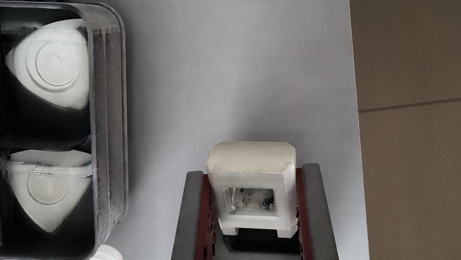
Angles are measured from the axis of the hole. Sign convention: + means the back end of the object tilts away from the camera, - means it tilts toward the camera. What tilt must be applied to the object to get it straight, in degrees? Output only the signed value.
-2
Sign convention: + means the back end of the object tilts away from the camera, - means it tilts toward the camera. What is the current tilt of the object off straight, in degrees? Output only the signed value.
+2
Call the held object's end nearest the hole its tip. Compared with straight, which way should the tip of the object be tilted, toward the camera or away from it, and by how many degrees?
Away from the camera, 2°
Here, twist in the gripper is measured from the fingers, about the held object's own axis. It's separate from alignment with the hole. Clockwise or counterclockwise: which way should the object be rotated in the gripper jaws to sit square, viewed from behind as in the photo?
Counterclockwise
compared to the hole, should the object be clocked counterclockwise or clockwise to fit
counterclockwise
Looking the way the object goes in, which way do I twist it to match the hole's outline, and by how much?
Counterclockwise, 6°
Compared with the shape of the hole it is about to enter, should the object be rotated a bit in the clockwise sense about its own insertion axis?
No
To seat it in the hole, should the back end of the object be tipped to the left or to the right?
right
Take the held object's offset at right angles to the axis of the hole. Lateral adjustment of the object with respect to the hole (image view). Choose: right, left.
Right
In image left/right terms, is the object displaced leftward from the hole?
Yes
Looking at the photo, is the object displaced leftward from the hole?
Yes
